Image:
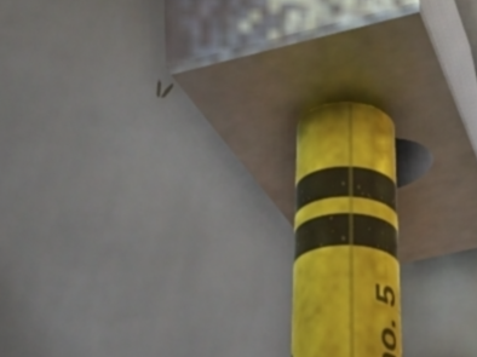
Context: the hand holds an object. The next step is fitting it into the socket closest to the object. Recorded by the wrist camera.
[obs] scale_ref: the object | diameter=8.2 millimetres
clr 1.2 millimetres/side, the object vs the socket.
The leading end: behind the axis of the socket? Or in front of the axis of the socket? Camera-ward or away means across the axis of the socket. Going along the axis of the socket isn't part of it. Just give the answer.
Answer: in front

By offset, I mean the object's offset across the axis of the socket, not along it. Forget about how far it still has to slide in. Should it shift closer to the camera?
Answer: No

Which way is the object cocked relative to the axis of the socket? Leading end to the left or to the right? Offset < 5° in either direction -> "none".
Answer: right

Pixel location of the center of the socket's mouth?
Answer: (376, 166)

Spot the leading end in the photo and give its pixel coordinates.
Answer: (345, 124)

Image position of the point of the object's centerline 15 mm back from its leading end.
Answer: (346, 294)

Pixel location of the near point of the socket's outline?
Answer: (372, 139)

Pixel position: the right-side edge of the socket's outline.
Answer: (433, 159)

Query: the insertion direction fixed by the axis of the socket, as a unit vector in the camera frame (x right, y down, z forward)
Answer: [-0.11, -0.82, 0.57]

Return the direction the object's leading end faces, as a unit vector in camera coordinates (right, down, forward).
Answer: [0.00, -0.82, 0.57]

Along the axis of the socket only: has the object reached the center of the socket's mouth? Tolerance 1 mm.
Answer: yes

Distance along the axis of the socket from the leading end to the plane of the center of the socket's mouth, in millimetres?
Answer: 0 mm

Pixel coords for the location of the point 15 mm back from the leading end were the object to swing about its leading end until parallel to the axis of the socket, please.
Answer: (367, 293)

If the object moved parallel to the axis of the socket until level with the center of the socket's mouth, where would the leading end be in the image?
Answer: (345, 119)
